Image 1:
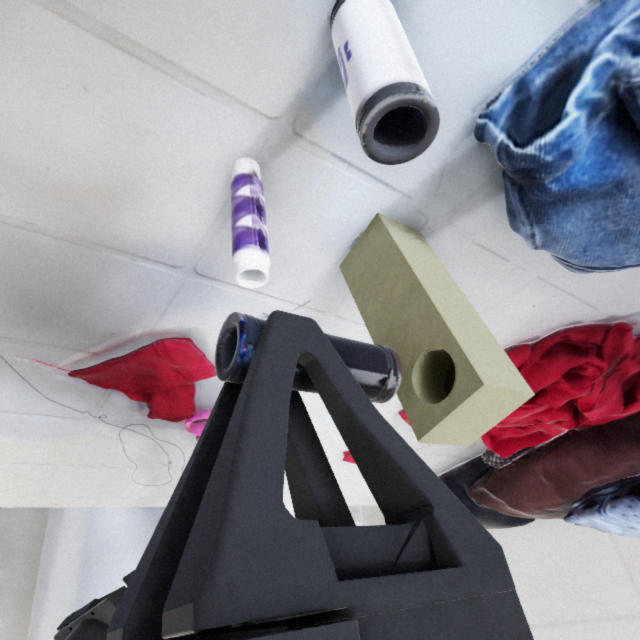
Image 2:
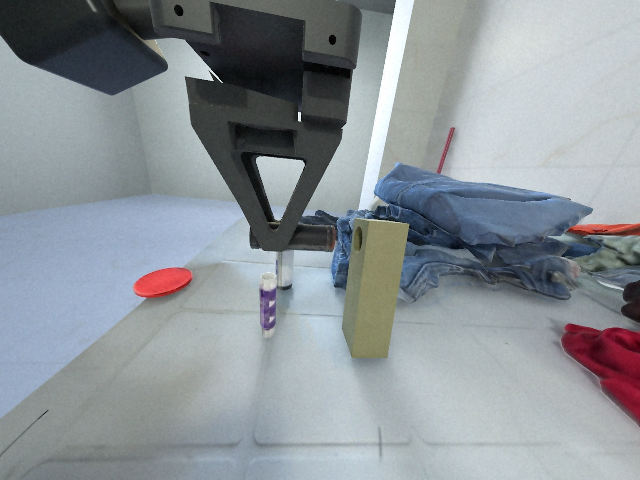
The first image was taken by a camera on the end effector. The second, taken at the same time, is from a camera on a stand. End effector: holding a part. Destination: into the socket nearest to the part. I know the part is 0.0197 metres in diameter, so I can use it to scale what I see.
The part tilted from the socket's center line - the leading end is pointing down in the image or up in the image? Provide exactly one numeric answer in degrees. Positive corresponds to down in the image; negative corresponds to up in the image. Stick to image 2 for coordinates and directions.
-1

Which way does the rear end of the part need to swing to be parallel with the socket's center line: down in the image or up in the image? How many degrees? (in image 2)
1° up

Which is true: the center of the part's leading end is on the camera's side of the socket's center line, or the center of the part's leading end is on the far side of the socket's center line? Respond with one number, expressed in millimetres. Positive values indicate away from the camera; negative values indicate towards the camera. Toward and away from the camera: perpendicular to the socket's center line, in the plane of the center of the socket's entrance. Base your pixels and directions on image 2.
-4.5

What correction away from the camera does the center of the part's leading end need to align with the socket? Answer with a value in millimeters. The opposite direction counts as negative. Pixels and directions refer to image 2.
4.5

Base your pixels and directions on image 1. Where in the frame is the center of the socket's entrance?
(432,375)

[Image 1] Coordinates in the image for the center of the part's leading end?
(382,374)

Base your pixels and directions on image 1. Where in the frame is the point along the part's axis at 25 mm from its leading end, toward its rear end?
(322,363)

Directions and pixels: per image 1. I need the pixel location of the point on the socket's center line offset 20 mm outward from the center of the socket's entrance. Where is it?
(392,367)

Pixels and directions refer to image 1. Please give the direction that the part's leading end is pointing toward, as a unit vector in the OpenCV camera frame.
[0.83, 0.20, 0.51]

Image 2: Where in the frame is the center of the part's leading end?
(332,239)

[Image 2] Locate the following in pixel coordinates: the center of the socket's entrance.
(357,239)

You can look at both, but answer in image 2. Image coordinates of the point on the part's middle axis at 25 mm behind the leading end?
(298,237)

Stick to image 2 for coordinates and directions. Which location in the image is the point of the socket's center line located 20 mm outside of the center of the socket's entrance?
(332,237)

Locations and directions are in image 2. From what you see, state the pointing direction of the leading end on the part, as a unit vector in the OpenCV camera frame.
[0.99, 0.05, 0.13]

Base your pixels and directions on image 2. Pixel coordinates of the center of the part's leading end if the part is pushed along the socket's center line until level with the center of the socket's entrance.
(359,241)

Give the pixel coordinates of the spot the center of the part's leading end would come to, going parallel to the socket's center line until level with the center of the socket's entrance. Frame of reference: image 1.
(424,382)
